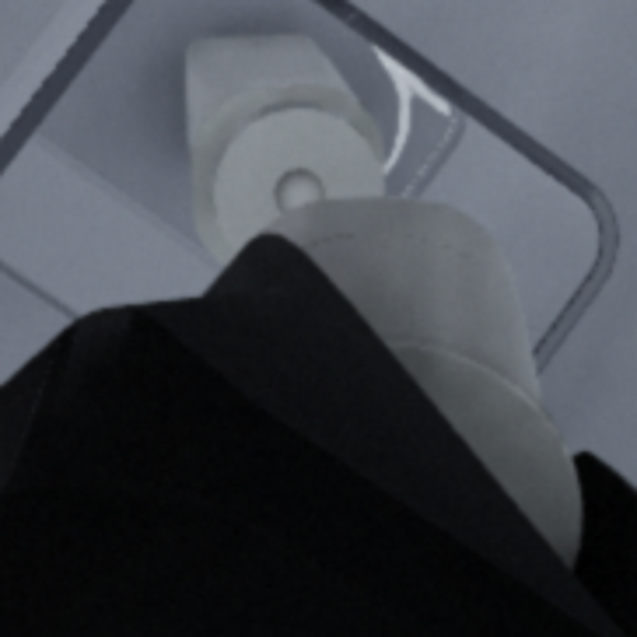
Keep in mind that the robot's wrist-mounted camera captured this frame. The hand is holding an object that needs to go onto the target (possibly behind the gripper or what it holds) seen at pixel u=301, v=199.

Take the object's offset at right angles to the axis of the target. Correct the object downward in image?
Yes
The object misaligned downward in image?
No
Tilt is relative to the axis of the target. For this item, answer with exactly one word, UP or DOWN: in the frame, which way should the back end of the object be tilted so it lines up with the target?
UP
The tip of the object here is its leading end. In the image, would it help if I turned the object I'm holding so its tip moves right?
No
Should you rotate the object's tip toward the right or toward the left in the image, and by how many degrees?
Toward the left, 7°
